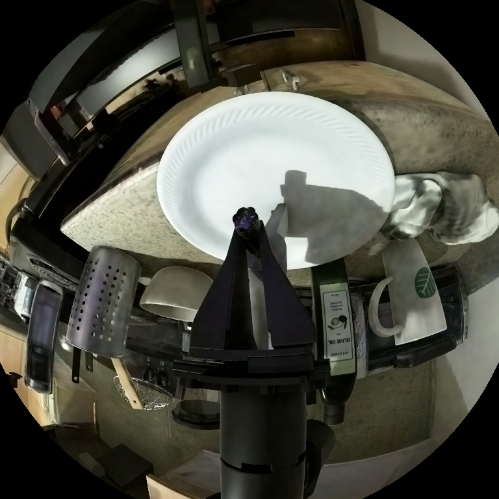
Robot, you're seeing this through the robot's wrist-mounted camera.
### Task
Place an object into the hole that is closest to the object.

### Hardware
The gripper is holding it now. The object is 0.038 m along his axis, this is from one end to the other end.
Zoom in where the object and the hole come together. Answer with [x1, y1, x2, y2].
[200, 170, 300, 270]
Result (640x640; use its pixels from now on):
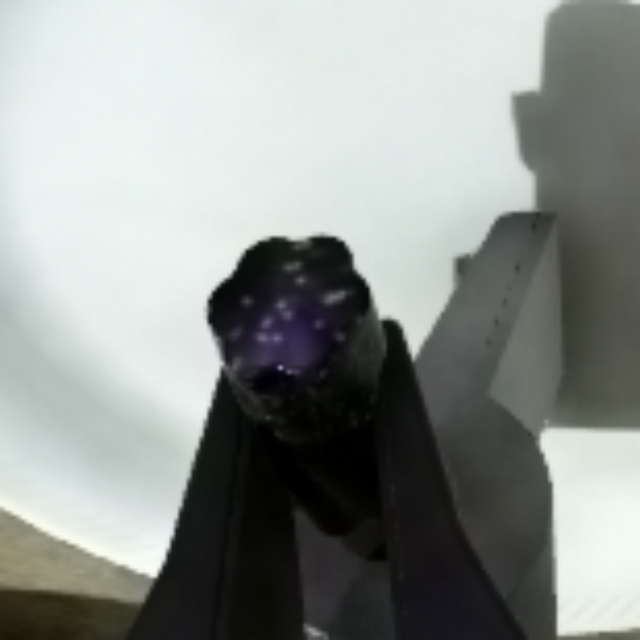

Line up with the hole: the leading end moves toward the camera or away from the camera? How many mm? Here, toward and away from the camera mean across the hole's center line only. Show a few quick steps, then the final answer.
Leading end at (349, 474), hole at (393, 500)
Gap along the axis ≈ 11.1 mm
Pushed straight in, it lands at (364, 521)
Its miss has a component of 12.4 px toward the camera
Scale that way ≈ 6.8 px/mm
Offset = 12.4 / 6.8 = 1.8 mm
Answer: 1.8 mm away

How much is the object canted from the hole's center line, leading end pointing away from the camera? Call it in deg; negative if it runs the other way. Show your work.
Leading end at (349, 474)
30 mm back along its center line: (302, 344)
If it were straight, that would be at (299, 311)
The difference has a component of 30.8 px toward the camera
At about 7.84 px/mm, that's 30.8 / 7.84 = 3.9 mm
Its back end leans asin(3.9 / 30) = 7° that way, so its leading end points away from the camera
Answer: +7

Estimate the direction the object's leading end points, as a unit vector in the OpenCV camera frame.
[0.18, 0.39, 0.90]

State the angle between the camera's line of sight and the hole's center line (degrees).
32
